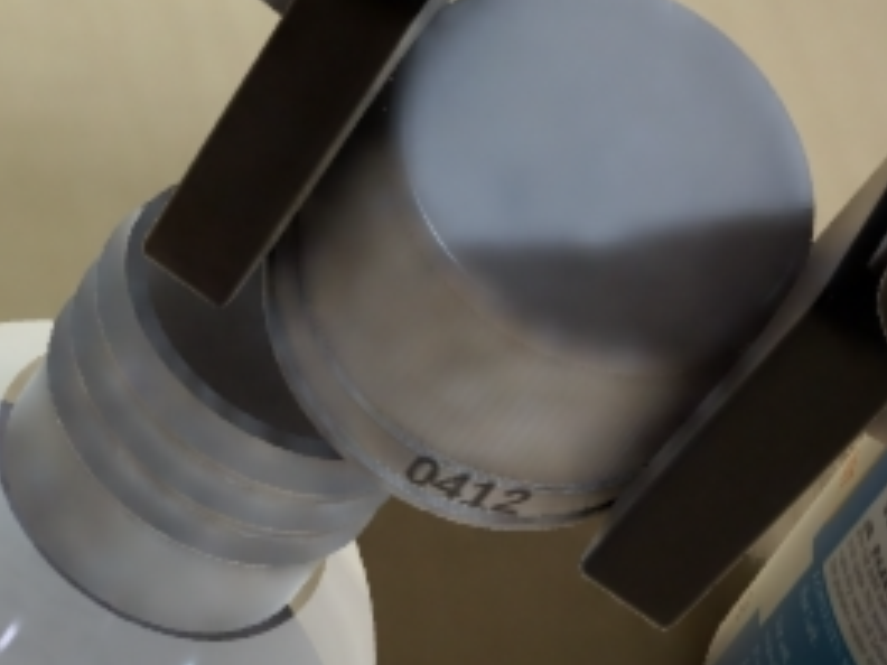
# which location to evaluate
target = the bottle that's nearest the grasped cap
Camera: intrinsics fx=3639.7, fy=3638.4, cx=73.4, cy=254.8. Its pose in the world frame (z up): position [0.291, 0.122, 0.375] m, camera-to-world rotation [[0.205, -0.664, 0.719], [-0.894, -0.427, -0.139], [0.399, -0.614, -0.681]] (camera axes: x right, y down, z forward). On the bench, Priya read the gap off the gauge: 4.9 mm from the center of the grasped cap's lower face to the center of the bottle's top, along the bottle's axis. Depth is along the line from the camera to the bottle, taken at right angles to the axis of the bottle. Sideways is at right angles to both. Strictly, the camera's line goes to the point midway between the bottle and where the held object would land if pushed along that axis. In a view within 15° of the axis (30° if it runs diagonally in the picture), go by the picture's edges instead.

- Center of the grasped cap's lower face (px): (482, 318)
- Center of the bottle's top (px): (289, 313)
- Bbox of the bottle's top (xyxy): [125, 173, 448, 460]
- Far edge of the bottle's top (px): (362, 221)
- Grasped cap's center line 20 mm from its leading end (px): (589, 182)
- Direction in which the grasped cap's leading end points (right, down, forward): [-0.25, 0.46, 0.85]
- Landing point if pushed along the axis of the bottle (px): (450, 360)
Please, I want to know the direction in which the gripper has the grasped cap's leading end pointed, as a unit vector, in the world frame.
[0.26, -0.09, -0.96]
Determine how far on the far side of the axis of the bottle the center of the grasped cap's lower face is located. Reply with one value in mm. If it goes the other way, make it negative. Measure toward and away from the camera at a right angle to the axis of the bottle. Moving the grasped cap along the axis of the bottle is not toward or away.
+6.3
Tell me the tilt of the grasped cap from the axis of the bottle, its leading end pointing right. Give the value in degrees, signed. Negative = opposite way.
+0.5
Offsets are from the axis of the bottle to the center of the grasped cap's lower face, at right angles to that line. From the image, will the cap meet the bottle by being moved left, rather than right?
Yes
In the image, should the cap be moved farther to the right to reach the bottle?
No
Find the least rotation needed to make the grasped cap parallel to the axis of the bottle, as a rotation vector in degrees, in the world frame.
[5, 15, 0]
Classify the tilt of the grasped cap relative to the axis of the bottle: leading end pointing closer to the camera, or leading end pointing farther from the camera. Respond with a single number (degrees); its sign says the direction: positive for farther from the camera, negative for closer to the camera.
+16.0
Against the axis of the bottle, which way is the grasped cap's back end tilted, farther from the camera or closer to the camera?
Closer
